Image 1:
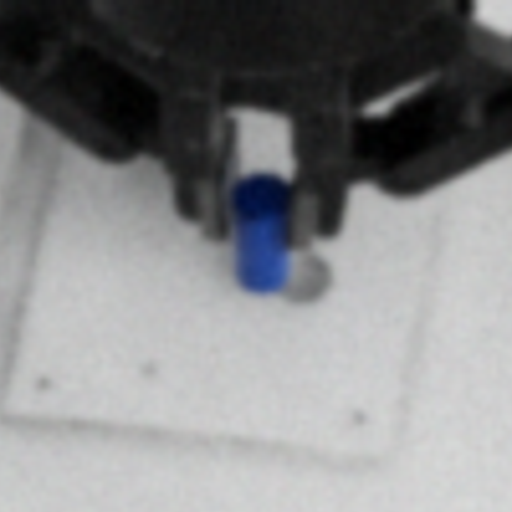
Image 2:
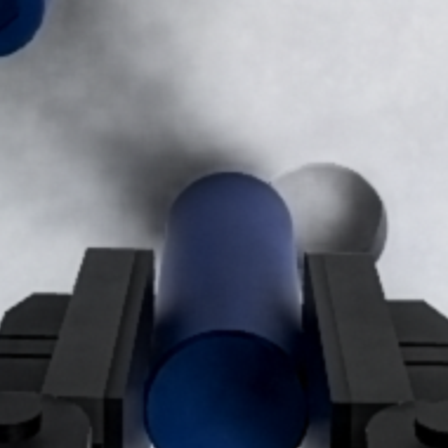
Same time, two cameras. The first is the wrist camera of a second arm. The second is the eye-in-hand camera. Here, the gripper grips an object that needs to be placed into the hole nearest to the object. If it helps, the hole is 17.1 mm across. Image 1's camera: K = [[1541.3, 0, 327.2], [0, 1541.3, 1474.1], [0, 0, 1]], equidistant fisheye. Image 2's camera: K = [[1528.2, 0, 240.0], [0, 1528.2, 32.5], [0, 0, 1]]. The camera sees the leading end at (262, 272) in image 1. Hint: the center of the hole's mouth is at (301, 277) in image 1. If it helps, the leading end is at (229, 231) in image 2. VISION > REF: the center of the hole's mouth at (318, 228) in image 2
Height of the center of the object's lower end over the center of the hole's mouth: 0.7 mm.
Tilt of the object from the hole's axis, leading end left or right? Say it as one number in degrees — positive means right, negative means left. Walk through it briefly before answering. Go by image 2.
Leading end at (229, 231)
30 mm back along its center line: (227, 328)
If it were straight, that would be at (224, 330)
The difference has a component of 3.5 px right
At about 9.38 px/mm, that's 3.5 / 9.38 = 0.4 mm
Its back end leans asin(0.4 / 30) = 1° that way, so its leading end points left
So: -1
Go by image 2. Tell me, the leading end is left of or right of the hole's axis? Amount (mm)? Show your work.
Leading end at (229, 231), hole at (318, 228)
Gap along the axis ≈ 0.7 mm
Pushed straight in, it lands at (229, 229)
Its miss has a component of 88.7 px left
Scale that way ≈ 7.93 px/mm
Offset = 88.7 / 7.93 = 11.2 mm
So: left, 11.2 mm
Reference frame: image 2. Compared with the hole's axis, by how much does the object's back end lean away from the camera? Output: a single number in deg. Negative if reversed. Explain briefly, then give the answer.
If it were straight, the object would be seen about 20° from end-on
It's seen about 20° from end-on
Its back end leans 20 - 20 = 0°
So: 0
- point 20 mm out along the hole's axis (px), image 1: (302, 247)
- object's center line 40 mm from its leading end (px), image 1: (262, 210)
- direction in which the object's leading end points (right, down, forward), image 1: [-0.04, -0.31, 0.95]
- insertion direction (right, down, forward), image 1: [-0.03, -0.31, 0.95]
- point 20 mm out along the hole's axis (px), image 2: (325, 289)
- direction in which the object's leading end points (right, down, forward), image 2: [0.00, -0.22, 0.98]
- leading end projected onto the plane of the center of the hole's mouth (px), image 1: (262, 273)
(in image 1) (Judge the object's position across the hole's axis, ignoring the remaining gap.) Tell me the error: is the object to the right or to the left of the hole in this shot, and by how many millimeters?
To the left, 11.1 millimeters
